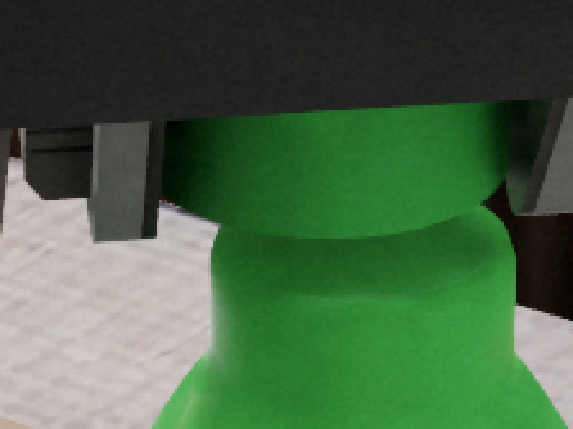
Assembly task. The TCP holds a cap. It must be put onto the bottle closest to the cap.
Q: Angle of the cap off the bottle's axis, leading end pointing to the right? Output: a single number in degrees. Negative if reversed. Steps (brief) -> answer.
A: Leading end at x=325, y=154
10 mm back along its center line: x=326, y=70
If it were straight, that would be at x=326, y=69
The difference has a component of 0.4 px to the left
At about 9.35 px/mm, that's 0.4 / 9.35 = 0.0 mm
Its top leans asin(0.0 / 10) = 0° that way
Final answer: 0
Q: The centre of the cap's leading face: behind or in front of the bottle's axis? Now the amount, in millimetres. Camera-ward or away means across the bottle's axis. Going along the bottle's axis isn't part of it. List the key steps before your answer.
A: Leading end at x=325, y=154, bottle at x=363, y=239
Gap along the axis ≈ 11.3 mm
Pushed straight on, it lands at x=324, y=247
Its miss has a component of 9.2 px toward the viewer
Scale that way ≈ 4.04 px/mm
Offset = 9.2 / 4.04 = 2.3 mm
Final answer: in front, 2.3 mm
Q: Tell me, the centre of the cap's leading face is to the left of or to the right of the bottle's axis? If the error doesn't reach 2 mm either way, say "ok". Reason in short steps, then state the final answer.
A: Leading end at x=325, y=154, bottle at x=363, y=239
Gap along the axis ≈ 11.3 mm
Pushed straight on, it lands at x=324, y=247
Its miss has a component of 38.8 px to the left
Scale that way ≈ 9.09 px/mm
Offset = 38.8 / 9.09 = 4.3 mm
Final answer: left
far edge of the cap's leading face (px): x=327, y=76
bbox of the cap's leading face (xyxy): [140, 76, 509, 238]
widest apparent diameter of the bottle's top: 300 px
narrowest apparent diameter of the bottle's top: 132 px
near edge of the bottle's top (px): x=363, y=308
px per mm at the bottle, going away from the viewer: 4.0
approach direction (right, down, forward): [-0.04, 0.87, 0.49]
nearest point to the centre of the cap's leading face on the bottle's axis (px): x=365, y=145
